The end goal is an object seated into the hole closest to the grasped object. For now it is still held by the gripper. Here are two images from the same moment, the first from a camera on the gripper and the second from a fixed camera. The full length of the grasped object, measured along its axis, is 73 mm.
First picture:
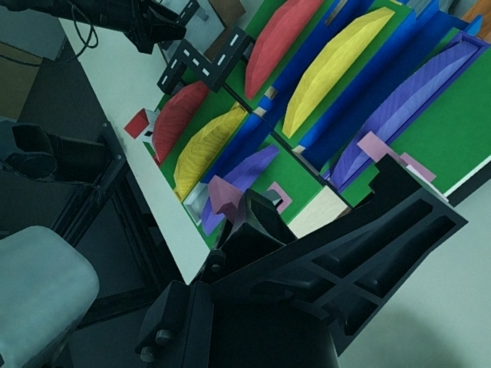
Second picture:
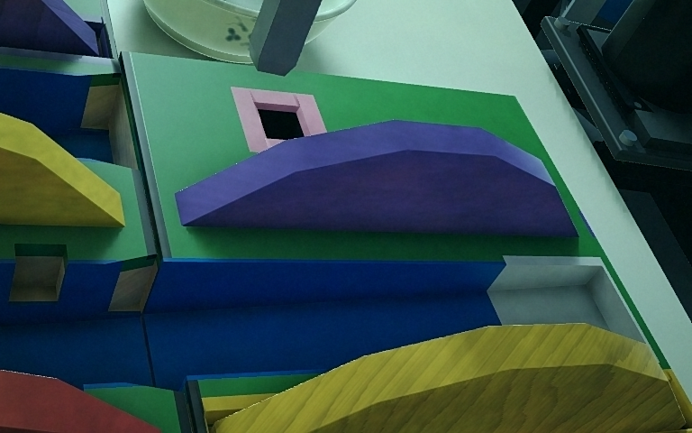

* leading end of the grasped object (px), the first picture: (275, 196)
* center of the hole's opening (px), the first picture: (274, 200)
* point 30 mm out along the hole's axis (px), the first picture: (255, 199)
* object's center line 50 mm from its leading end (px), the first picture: (243, 208)
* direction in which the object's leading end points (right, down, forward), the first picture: [0.51, -0.11, 0.86]
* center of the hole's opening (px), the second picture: (283, 121)
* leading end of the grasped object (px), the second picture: (267, 66)
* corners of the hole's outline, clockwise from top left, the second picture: (255, 103), (299, 107), (310, 140), (266, 136)
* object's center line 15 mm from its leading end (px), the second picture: (287, 13)
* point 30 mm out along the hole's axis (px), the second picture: (322, 31)
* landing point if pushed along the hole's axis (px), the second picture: (250, 107)
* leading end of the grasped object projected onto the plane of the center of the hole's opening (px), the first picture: (283, 197)
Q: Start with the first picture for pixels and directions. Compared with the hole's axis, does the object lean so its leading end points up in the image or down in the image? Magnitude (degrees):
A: up, 10.7°
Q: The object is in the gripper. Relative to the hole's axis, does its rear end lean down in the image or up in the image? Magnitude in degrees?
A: down, 10.7°
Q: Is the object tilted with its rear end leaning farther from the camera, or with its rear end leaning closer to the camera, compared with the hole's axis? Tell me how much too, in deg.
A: closer, 5.2°
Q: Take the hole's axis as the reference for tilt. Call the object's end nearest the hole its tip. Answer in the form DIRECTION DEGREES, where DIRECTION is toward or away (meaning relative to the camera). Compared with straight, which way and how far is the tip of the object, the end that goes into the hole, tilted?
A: away 5.2
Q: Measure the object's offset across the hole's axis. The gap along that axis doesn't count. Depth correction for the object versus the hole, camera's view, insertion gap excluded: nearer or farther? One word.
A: farther
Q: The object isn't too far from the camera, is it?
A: No, it isn't.
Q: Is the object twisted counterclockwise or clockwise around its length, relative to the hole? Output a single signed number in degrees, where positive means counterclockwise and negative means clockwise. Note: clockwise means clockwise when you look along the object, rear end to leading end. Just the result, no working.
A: -1.5
